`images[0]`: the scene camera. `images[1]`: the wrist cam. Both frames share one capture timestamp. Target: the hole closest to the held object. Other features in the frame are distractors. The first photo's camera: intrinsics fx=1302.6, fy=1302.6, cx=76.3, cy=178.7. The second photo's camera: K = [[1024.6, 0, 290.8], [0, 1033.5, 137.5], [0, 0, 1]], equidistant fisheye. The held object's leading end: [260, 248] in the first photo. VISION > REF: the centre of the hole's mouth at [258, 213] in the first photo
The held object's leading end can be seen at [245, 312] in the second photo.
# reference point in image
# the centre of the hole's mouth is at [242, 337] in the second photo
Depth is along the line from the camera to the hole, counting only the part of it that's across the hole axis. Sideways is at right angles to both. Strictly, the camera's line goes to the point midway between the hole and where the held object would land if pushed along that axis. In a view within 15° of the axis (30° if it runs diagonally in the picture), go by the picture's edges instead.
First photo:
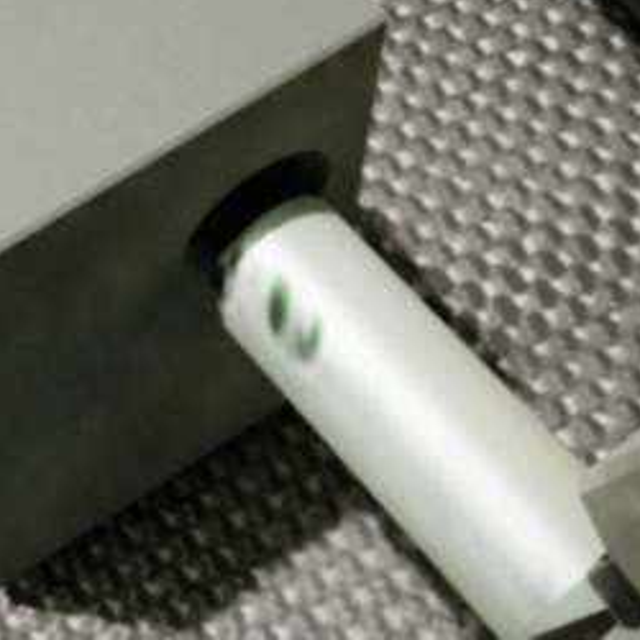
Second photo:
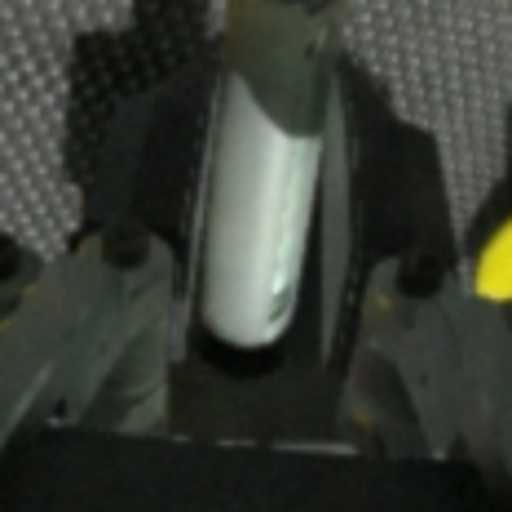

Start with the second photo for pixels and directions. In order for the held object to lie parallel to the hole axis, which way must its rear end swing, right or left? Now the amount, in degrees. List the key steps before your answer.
Leading end at [245, 312]
50 mm back along its center line: [273, 99]
If it were straight, that would be at [301, 105]
The difference has a component of 28.7 px left
At about 6.34 px/mm, that's 28.7 / 6.34 = 4.5 mm
Its rear end leans asin(4.5 / 50) = 5° that way, so its leading end points right
=> 5° right
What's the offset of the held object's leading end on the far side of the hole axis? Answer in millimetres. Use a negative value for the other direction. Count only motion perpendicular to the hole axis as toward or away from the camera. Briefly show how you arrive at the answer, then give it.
The second photo: leading end at [245, 312], hole at [242, 337]
The first photo: leading end at [260, 248], hole at [258, 213]
Let g be the gap along the axis, d the offset away from the second photo's camera, and s the offset to the right in the second photo
s ≈ -0.6 mm
In the second photo it looks 4.8 mm out along the axis: 0.65 g + 0.76 d = 4.8
In the first photo it looks 3.1 mm out along the axis: 0.93 g + 0.31 d - 0.2 s = 3.1
Solving: g = 1.5 mm, d = 5.0 mm
=> +5.0
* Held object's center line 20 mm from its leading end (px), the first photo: [387, 385]
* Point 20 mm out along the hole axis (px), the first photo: [375, 360]
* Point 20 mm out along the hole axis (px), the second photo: [262, 265]
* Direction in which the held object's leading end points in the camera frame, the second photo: [-0.12, 0.78, 0.62]
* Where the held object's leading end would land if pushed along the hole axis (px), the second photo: [244, 317]
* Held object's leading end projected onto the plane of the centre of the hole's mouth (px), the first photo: [251, 237]
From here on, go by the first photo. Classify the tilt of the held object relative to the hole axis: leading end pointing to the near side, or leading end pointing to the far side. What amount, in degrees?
3° to the near side
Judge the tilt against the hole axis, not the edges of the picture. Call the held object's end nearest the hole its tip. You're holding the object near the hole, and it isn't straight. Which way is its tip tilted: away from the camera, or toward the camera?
toward
